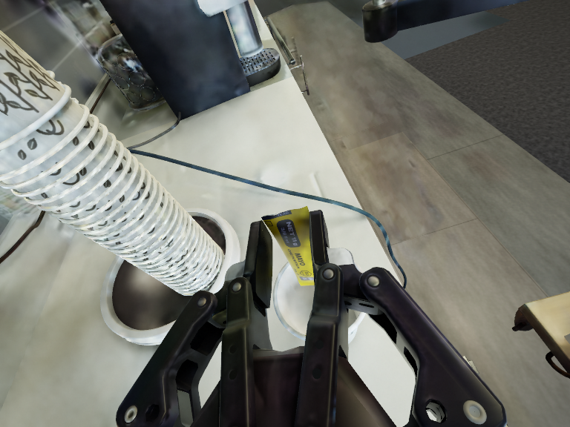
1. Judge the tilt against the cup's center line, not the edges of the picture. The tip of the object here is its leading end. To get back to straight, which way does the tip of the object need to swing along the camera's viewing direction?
Away from the camera
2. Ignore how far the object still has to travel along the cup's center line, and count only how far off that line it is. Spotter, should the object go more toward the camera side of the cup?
No
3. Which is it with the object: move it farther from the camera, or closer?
Move it farther from the camera, 4.2 mm.
